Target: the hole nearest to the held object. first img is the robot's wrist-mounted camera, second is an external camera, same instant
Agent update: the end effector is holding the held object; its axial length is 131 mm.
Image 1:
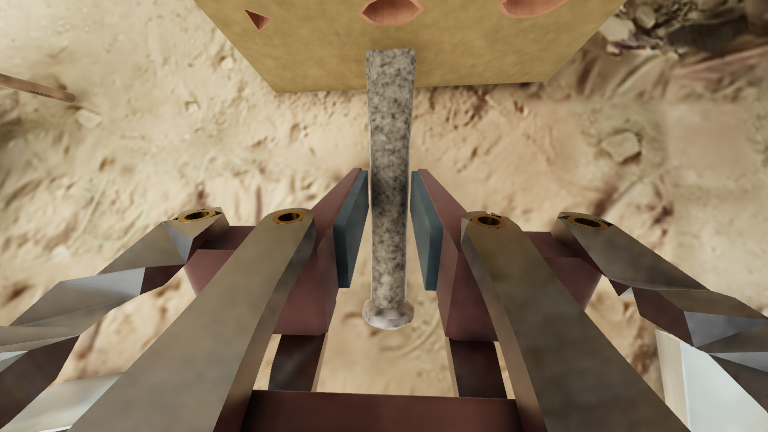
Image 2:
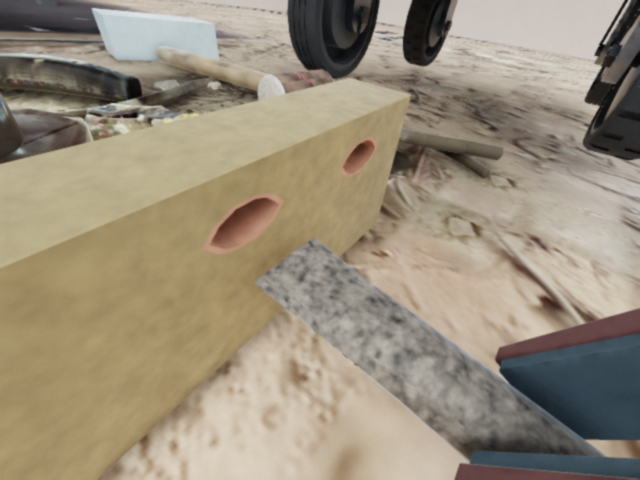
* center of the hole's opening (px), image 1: x=390, y=11
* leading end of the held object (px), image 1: x=390, y=49
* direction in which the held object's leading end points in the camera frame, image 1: [0.01, -1.00, -0.09]
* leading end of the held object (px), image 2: x=287, y=258
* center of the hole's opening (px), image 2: x=247, y=222
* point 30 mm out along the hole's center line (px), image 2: x=334, y=274
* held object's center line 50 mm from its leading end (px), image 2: x=453, y=392
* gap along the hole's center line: 15 mm
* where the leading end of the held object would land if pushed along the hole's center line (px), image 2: x=247, y=233
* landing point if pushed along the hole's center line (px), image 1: x=390, y=19

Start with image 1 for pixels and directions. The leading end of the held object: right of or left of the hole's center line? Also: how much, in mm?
0 mm

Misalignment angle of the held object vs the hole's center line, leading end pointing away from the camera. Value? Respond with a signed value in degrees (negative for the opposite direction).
-9

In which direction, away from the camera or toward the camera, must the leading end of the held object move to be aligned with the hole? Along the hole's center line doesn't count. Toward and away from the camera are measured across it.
toward

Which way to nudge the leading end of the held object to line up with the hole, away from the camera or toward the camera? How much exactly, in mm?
toward, 4 mm

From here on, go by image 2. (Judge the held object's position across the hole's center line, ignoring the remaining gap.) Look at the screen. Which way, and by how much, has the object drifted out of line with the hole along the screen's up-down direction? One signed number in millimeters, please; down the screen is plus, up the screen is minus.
+3 mm

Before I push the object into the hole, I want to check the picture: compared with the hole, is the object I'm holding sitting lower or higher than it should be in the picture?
lower

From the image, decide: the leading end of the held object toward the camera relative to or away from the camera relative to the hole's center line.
away

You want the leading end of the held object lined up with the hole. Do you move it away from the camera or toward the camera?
toward
